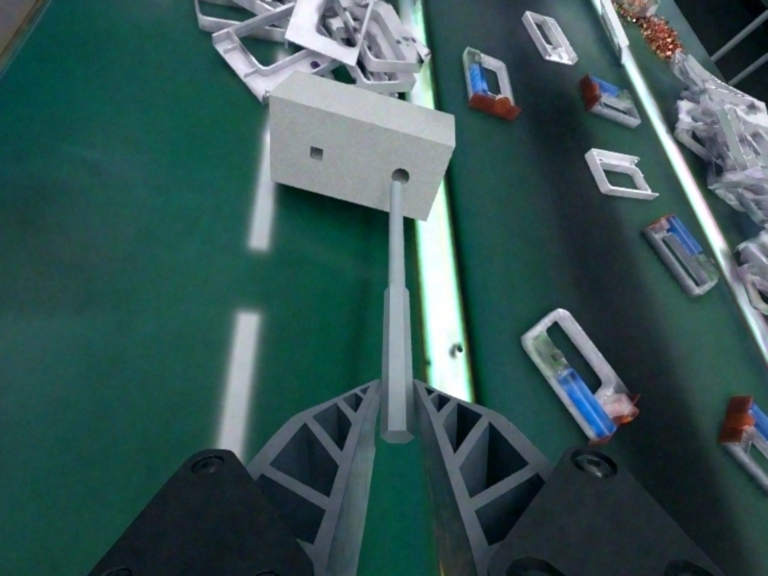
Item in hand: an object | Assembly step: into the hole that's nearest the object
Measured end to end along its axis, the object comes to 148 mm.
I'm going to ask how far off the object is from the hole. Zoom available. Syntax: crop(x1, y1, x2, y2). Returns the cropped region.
crop(340, 120, 470, 250)
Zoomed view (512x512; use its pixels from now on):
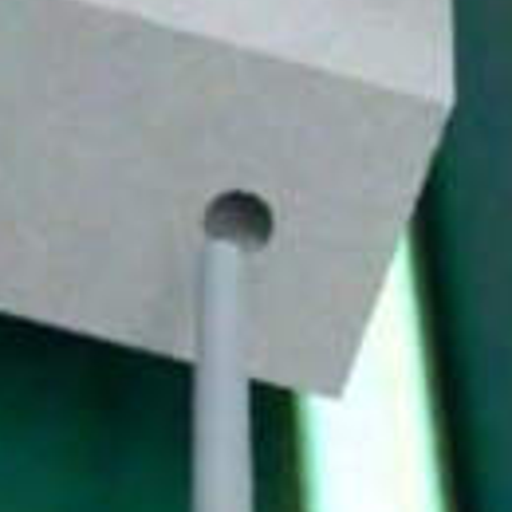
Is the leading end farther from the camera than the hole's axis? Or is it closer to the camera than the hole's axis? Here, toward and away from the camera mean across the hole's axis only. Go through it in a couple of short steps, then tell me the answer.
Leading end at (220, 261), hole at (238, 223)
Gap along the axis ≈ 29.4 mm
Pushed straight in, it lands at (239, 172)
Its miss has a component of 50.4 px closer to the camera
Scale that way ≈ 5.63 px/mm
Offset = 50.4 / 5.63 = 9.0 mm
Final answer: closer
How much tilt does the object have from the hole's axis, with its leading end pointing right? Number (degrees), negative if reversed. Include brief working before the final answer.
Leading end at (220, 261)
50 mm back along its center line: (221, 457)
If it were straight, that would be at (178, 461)
The difference has a component of 41.6 px right
At about 8.05 px/mm, that's 41.6 / 8.05 = 5.2 mm
Its back end leans asin(5.2 / 50) = 6° that way, so its leading end points left
Final answer: -6
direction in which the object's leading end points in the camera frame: [0.02, -0.70, 0.72]
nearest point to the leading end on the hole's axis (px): (220, 314)
